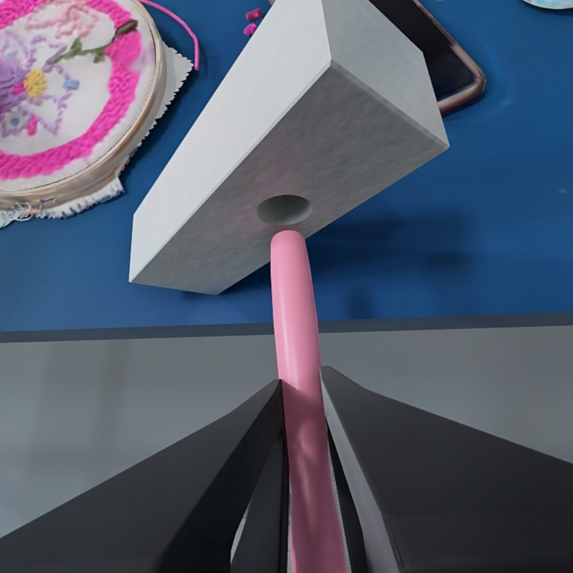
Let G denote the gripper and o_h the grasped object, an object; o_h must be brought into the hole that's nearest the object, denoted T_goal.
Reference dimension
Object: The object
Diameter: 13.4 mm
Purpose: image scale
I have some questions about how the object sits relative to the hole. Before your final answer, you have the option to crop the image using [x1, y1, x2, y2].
[140, 150, 400, 410]
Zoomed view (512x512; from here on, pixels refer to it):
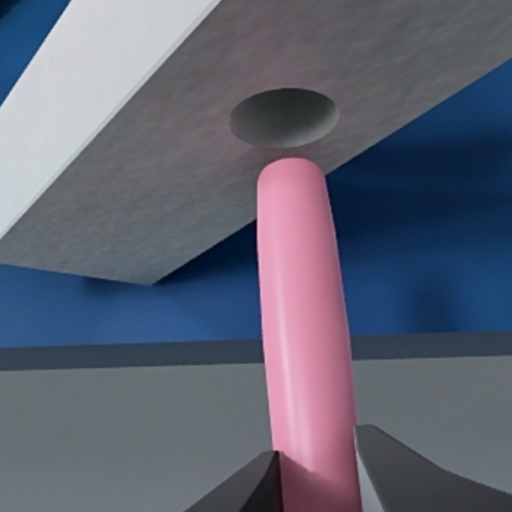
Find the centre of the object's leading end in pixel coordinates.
(290, 174)
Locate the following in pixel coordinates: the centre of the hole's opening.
(283, 120)
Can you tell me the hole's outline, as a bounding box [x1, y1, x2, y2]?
[228, 88, 339, 148]
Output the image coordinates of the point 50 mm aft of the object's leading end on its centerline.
(318, 465)
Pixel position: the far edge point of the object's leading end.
(292, 191)
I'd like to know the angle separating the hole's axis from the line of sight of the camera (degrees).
58 degrees
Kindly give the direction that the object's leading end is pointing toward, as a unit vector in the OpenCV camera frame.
[-0.08, -0.91, 0.41]
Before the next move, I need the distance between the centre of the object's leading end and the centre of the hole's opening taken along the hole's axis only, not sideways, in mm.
4.1 mm
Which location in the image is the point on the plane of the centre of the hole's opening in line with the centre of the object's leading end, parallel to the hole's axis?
(288, 154)
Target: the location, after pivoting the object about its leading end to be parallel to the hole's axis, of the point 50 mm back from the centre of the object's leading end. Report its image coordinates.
(317, 468)
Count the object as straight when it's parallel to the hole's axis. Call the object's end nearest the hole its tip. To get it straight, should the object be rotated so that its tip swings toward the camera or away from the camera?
Toward the camera
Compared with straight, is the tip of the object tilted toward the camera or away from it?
The tip is tilted 5° away from the camera.
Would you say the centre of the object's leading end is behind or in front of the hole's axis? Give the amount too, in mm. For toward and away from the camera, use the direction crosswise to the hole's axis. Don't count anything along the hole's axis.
behind, 11.3 mm
